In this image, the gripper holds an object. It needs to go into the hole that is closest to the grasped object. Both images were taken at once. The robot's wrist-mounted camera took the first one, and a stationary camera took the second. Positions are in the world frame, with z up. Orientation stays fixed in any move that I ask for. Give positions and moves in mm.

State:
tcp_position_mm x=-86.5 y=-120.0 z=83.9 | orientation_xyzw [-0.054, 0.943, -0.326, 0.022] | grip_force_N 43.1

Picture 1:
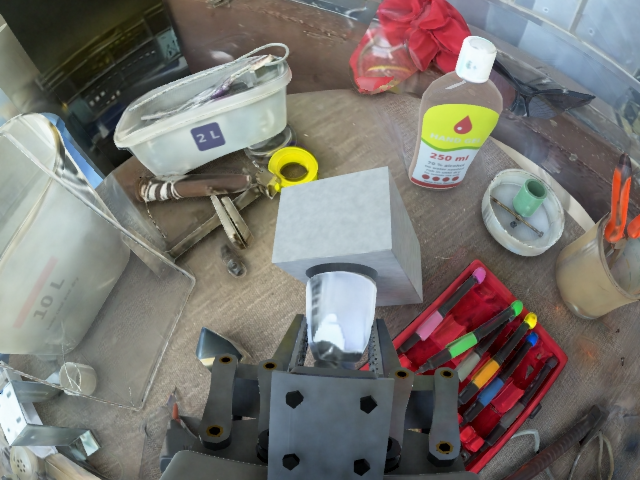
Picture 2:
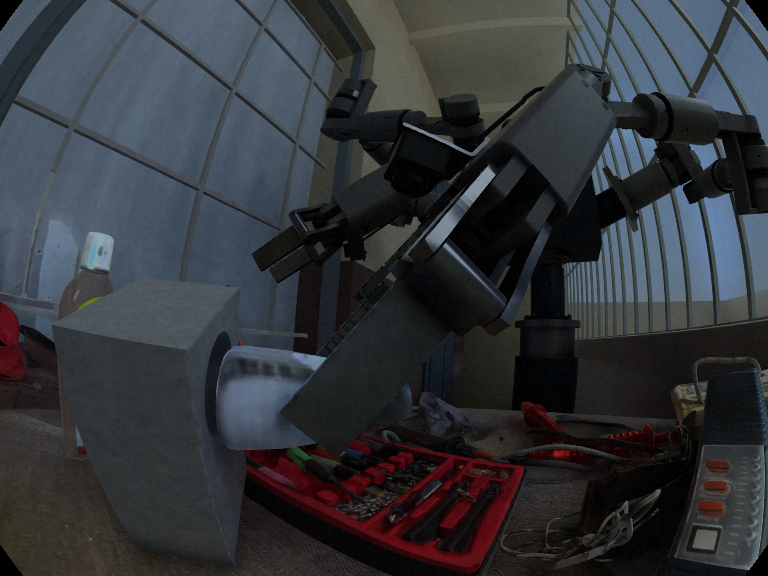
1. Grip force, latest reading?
43.1 N
